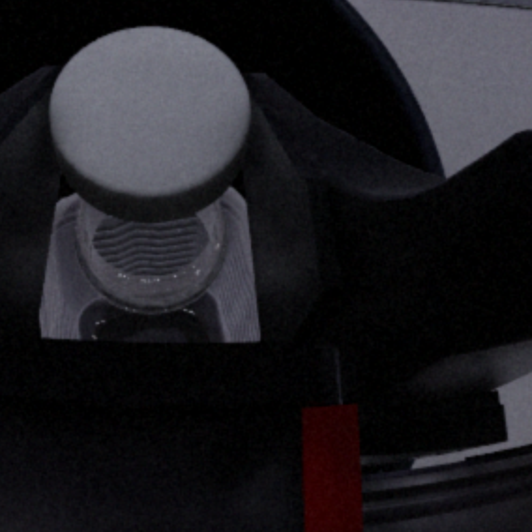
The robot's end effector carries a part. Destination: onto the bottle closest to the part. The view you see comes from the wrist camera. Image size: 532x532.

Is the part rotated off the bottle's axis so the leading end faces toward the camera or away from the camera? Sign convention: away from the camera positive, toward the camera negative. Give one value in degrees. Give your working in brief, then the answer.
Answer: If it were straight, the part would be seen about 29° from end-on
It's seen about 31° from end-on
Its rear end leans 31 - 29 = 2° away from the camera, so its leading end points toward the camera
So: -2

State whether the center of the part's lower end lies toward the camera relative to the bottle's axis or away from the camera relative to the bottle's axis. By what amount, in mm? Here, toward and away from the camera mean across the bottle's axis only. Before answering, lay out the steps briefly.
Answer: Leading end at (150, 135), bottle at (149, 215)
Gap along the axis ≈ 32.1 mm
Pushed straight on, it lands at (152, 197)
Its miss has a component of 18.1 px away from the camera
Scale that way ≈ 3.7 px/mm
Offset = 18.1 / 3.7 = 4.9 mm
So: away, 4.9 mm

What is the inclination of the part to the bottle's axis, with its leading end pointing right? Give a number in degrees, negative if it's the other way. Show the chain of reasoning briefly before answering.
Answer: Leading end at (150, 135)
10 mm back along its center line: (149, 109)
If it were straight, that would be at (149, 110)
The difference has a component of 0.0 px left
At about 5.15 px/mm, that's 0.0 / 5.15 = 0.0 mm
Its rear end leans asin(0.0 / 10) = 0° that way
So: 0

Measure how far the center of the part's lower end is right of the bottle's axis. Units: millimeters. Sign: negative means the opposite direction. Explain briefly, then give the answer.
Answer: Leading end at (150, 135), bottle at (149, 215)
Gap along the axis ≈ 32.1 mm
Pushed straight on, it lands at (152, 197)
Its miss has a component of 3.0 px right
Scale that way ≈ 4.05 px/mm
Offset = 3.0 / 4.05 = 0.7 mm
So: +0.7

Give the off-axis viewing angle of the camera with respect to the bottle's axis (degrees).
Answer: 22 degrees

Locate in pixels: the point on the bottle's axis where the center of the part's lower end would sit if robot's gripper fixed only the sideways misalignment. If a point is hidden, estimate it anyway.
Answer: (147, 156)
